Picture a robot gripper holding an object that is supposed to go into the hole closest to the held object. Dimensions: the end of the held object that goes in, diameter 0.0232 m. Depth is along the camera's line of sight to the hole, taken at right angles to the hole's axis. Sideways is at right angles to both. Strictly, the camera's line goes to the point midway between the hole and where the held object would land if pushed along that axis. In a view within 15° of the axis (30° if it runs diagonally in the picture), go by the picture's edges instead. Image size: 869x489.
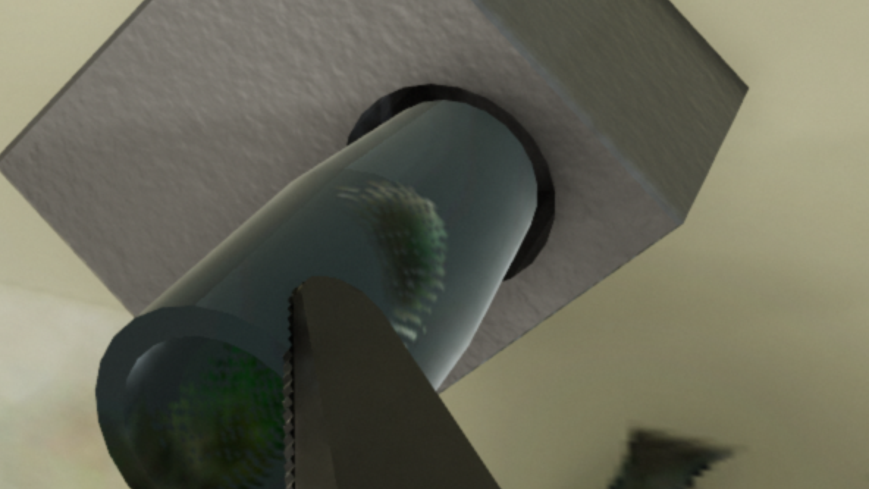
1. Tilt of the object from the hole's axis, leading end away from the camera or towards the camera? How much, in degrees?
0°
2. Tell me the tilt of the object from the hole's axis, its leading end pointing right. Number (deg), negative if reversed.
2
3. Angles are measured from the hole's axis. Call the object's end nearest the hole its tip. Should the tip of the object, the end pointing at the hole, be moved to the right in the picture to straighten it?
No
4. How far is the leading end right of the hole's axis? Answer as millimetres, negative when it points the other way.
0
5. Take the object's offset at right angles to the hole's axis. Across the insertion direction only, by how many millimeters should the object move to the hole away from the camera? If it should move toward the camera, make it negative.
+3 mm
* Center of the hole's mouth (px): [446, 188]
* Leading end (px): [454, 181]
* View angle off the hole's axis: 33°
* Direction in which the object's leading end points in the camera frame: [0.43, -0.35, 0.83]
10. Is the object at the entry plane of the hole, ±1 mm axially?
No
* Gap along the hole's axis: 3 mm
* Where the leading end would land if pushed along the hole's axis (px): [463, 169]
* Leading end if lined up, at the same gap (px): [436, 200]
